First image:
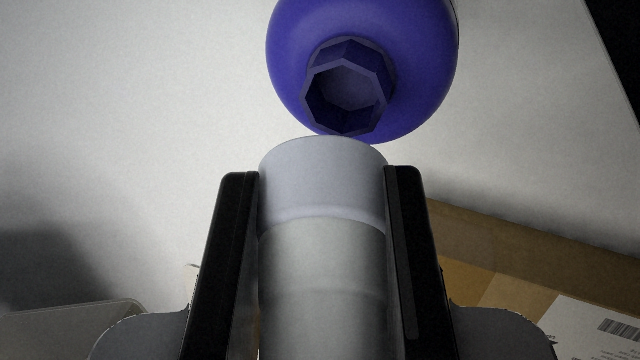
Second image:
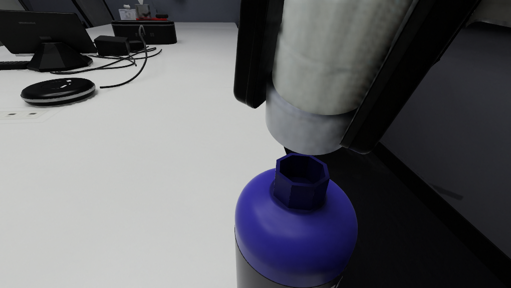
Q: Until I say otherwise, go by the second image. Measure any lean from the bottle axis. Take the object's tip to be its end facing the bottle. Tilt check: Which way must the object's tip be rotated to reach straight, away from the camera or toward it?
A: The tip must be rotated 24° toward the camera.
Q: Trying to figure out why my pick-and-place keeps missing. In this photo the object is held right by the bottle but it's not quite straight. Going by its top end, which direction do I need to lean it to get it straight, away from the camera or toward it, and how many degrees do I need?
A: Away from the camera, 24°
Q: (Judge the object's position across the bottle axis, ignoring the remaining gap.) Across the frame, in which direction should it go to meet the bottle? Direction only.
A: right
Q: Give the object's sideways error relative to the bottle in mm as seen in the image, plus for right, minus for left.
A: -0.7 mm
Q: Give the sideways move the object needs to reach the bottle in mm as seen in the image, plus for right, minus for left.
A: +0.7 mm
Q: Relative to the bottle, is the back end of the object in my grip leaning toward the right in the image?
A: Yes
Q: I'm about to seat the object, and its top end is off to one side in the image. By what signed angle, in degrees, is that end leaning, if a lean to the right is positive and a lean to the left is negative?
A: 5°
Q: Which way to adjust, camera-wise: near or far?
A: Far.
